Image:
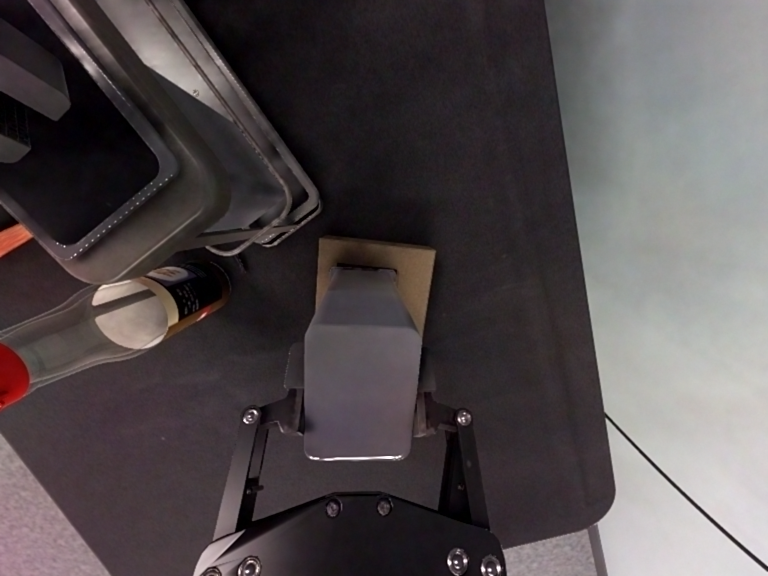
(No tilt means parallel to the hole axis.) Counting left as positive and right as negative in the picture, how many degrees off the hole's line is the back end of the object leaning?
-3°
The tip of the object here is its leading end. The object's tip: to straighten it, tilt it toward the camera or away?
Toward, by 2°.
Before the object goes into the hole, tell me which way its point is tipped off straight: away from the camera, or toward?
Away
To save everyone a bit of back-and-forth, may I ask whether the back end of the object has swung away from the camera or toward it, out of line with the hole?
Toward
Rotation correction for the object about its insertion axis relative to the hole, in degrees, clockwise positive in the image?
+2
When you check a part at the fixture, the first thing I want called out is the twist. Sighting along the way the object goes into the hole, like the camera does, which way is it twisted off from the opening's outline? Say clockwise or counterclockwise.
counterclockwise
